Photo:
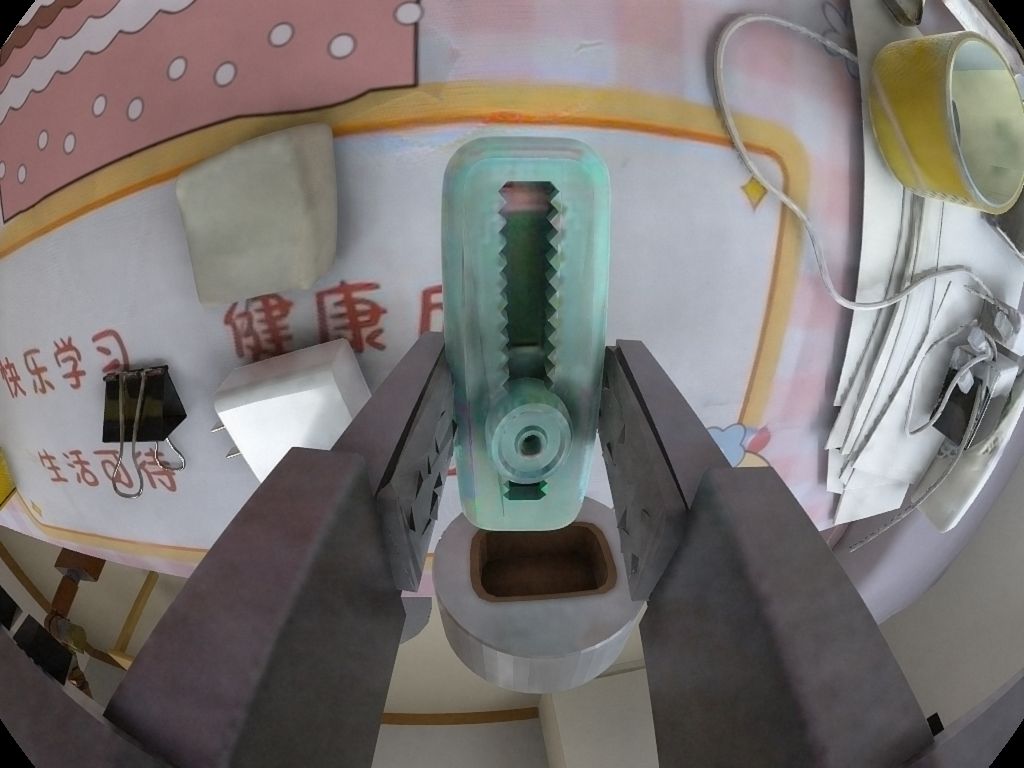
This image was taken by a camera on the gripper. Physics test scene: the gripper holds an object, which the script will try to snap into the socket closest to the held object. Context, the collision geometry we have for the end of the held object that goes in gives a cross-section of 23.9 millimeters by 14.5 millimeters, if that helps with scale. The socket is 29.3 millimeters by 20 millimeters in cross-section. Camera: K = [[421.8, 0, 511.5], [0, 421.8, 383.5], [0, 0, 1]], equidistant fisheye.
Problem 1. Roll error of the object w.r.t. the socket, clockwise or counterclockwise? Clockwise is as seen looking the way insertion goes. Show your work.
Across its leading end, its midline runs from (478, 516) to (564, 513)
Matched to the socket, that would run from (478, 517) to (564, 513)
So it's rolled about 2° clockwise
Answer: clockwise

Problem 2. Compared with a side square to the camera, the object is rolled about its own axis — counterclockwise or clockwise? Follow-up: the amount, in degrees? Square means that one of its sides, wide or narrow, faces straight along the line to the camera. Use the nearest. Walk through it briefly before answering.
Across its leading end, its midline runs from (478, 516) to (564, 513)
Square to the camera, that would run from (478, 514) to (564, 515)
So it's rolled about 4° counterclockwise
Answer: 4° counterclockwise

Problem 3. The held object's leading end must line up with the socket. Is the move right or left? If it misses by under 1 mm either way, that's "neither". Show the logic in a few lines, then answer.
Leading end at (521, 515), socket at (542, 559)
Gap along the axis ≈ 14.9 mm
Pushed straight in, it lands at (520, 559)
Its miss has a component of 21.7 px left
Scale that way ≈ 4.34 px/mm
Offset = 21.7 / 4.34 = 5.0 mm
Answer: right

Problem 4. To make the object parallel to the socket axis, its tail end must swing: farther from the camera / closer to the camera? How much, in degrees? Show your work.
Leading end at (521, 515)
50 mm back along its center line: (525, 271)
If it were straight, that would be at (527, 270)
The difference has a component of 1.0 px closer to the camera
At about 1.51 px/mm, that's 1.0 / 1.51 = 0.7 mm
Its tail end leans asin(0.7 / 50) = 1° that way, so its leading end points farther from the camera
Answer: 1° farther

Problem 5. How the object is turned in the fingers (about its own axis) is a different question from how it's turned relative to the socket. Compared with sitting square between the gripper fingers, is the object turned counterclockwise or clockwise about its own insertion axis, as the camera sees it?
Counterclockwise
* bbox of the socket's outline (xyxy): [478, 525, 608, 596]
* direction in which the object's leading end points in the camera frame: [0.00, 0.88, 0.48]
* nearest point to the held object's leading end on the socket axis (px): (546, 515)
